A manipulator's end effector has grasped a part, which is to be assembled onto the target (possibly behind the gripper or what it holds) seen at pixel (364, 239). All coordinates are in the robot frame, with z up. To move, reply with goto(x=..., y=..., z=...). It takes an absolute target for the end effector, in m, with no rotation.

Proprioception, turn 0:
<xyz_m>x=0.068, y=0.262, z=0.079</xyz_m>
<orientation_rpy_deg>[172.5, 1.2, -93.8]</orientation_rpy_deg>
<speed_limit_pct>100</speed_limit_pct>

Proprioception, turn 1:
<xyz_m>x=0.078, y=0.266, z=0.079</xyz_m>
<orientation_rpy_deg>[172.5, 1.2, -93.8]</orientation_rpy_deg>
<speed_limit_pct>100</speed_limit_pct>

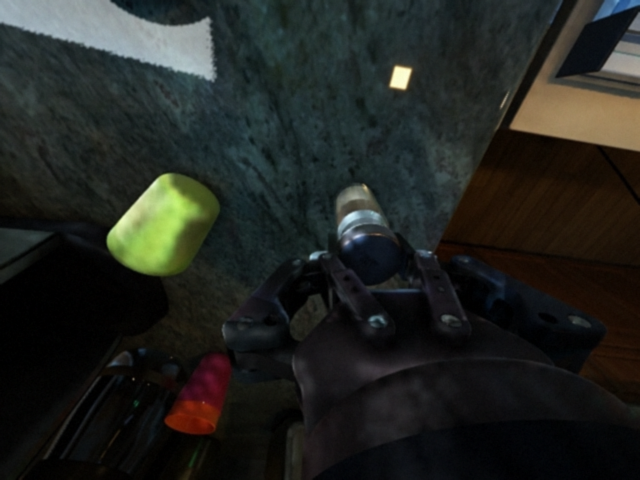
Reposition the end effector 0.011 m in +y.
goto(x=0.078, y=0.277, z=0.079)
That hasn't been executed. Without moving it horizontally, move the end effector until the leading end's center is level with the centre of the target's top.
goto(x=0.078, y=0.266, z=0.067)
